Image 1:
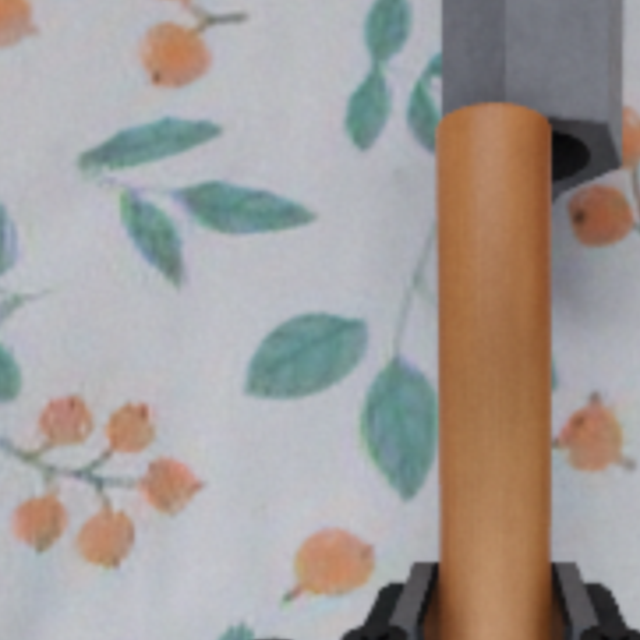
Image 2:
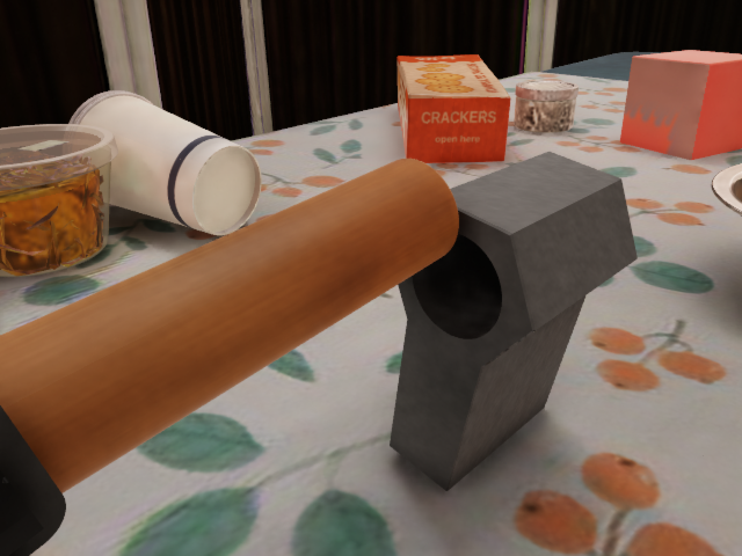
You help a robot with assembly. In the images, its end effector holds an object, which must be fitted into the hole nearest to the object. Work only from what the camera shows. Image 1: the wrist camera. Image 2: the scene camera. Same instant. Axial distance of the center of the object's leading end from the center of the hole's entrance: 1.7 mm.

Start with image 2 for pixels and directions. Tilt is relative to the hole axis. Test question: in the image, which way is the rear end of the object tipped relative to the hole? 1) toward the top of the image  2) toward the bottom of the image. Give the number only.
2
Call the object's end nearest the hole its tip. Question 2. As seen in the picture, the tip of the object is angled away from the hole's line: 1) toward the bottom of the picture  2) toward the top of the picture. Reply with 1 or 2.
2
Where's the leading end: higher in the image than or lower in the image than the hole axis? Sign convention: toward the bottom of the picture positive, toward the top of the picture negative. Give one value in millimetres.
-20.9
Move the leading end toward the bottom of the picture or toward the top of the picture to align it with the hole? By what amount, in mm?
down, 20.9 mm
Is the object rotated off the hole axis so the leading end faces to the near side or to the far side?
near side
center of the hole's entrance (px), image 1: [533, 159]
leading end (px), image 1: [493, 128]
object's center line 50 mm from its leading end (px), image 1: [493, 360]
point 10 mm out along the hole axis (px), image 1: [533, 200]
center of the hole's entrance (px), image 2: [454, 286]
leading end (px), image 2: [418, 208]
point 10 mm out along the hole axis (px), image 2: [428, 300]
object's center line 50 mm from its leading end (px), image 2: [255, 295]
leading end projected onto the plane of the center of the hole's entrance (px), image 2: [423, 207]
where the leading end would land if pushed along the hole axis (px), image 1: [493, 120]
